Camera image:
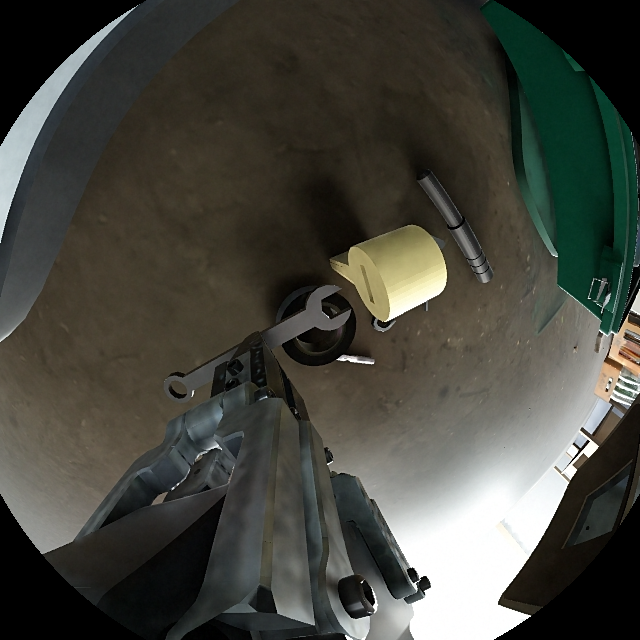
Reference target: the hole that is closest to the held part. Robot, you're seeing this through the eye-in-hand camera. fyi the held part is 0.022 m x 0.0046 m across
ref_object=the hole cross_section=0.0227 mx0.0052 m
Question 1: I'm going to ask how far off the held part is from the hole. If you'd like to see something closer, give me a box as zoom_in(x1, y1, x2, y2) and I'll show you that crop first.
zoom_in(230, 190, 420, 380)
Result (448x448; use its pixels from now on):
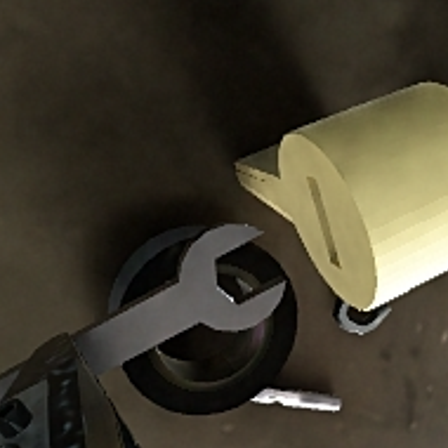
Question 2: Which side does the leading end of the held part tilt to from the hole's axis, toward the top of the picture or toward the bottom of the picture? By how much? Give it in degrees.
up, 3°
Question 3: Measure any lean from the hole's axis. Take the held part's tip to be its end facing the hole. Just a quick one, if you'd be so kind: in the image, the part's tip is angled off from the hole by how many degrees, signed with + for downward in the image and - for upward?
-3°
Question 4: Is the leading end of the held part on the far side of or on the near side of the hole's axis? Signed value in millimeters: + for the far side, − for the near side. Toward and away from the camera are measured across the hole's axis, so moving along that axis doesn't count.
-8.5
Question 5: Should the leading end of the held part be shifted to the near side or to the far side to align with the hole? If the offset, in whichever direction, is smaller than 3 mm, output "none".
far side
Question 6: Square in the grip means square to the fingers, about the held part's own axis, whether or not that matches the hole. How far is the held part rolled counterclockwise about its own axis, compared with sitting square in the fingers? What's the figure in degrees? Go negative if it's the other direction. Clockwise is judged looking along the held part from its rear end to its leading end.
10
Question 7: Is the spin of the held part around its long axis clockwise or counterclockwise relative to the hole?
counterclockwise
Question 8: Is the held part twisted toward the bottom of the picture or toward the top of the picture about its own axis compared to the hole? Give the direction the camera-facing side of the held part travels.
up
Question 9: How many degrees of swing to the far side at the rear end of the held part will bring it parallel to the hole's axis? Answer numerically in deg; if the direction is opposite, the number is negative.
-4
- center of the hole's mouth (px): [324, 223]
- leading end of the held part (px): [272, 254]
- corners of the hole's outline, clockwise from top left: [305, 175], [316, 179], [341, 269], [331, 262]
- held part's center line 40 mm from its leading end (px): [99, 346]
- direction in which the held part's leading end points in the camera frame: [0.88, -0.47, 0.03]
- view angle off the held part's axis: 81°
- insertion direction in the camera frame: [0.90, -0.42, 0.11]
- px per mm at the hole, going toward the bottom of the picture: 4.4
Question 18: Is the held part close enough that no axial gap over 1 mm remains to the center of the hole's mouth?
no
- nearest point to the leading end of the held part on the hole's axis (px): [261, 251]
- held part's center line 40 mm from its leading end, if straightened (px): [92, 337]
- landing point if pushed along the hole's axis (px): [339, 224]
